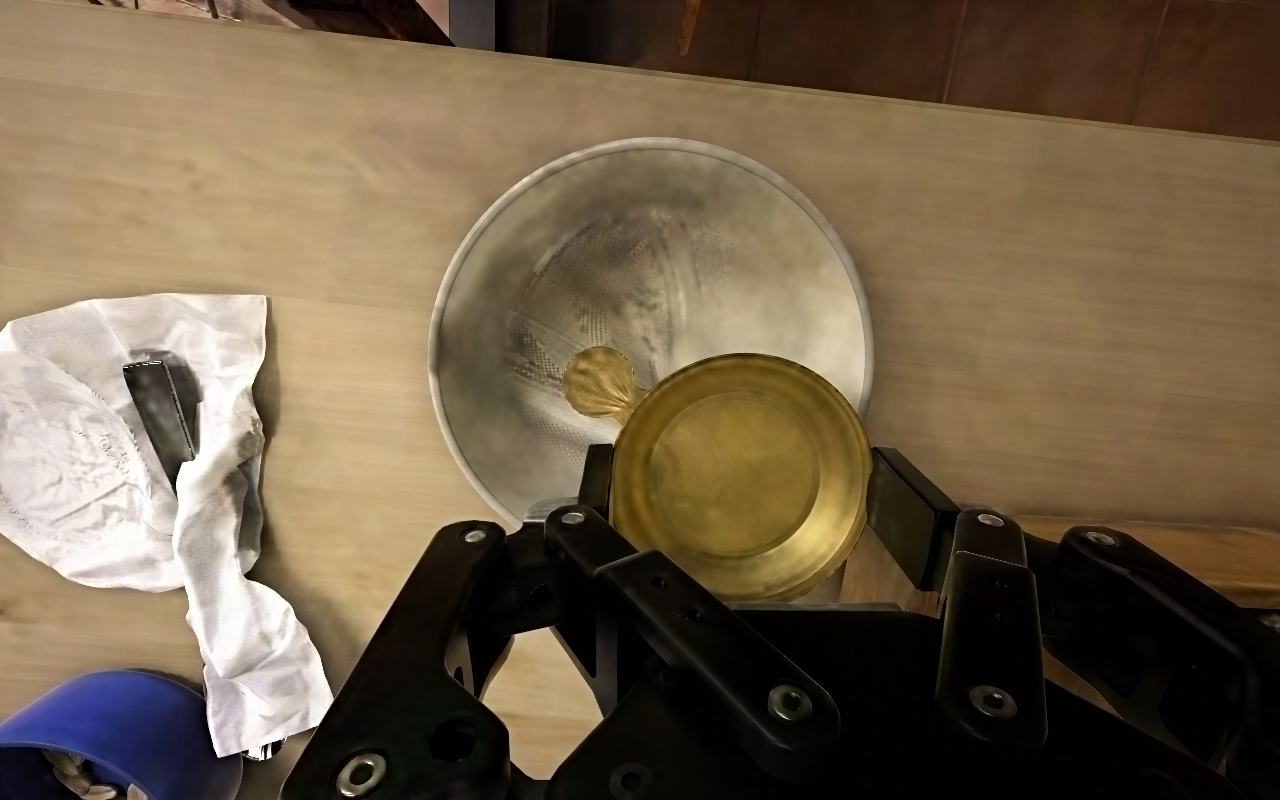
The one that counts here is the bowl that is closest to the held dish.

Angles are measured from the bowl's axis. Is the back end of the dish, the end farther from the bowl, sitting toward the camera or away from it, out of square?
Toward the camera
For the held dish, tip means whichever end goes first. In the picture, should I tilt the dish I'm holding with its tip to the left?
No
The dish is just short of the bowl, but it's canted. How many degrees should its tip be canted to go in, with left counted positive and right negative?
-3°
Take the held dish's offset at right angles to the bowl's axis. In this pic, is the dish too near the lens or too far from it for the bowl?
Too far
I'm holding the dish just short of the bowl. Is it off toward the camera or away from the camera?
It's off away from the camera.
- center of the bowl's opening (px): x=653, y=380
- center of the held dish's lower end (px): x=734, y=476
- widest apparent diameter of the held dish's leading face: 190 px
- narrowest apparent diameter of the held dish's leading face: 181 px
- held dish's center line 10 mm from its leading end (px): x=740, y=486
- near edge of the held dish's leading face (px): x=704, y=387
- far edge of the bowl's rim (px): x=715, y=559
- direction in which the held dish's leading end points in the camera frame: [-0.02, -0.15, 0.99]
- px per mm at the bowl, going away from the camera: 3.0
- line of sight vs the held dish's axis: 20°
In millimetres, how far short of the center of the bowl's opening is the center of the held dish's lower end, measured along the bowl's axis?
Unclear from nearly end-on: about 17 to 36 mm. A side view would help.
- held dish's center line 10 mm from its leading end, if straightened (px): x=740, y=490
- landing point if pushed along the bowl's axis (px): x=722, y=450
